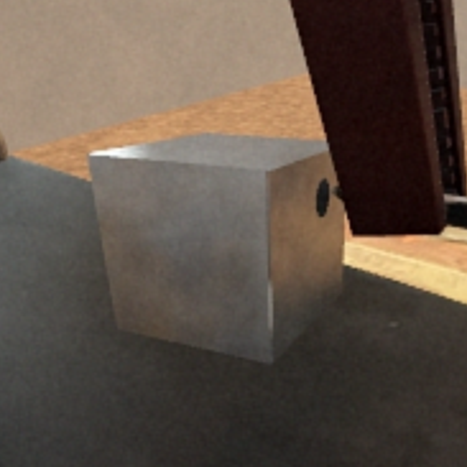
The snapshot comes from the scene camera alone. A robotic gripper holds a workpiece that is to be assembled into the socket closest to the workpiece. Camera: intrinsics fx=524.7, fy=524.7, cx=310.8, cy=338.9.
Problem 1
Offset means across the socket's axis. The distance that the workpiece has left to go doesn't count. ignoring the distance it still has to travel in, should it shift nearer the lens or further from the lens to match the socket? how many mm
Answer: further from the lens, 6 mm
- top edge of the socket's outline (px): (325, 178)
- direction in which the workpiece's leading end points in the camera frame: [-0.86, -0.27, 0.43]
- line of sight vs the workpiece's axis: 63°
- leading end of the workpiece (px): (333, 190)
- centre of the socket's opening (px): (322, 198)
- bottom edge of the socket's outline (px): (320, 217)
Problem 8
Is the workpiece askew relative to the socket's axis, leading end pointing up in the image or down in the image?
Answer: up
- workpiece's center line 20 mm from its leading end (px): (407, 203)
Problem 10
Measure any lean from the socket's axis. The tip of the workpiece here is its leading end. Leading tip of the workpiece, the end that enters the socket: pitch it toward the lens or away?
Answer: Toward the lens
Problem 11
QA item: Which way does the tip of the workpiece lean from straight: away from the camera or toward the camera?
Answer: The tip leans 7° away from the camera.
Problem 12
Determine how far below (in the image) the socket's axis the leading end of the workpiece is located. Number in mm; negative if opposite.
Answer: -2
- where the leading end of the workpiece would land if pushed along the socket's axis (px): (315, 188)
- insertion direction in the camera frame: [-0.92, -0.19, 0.34]
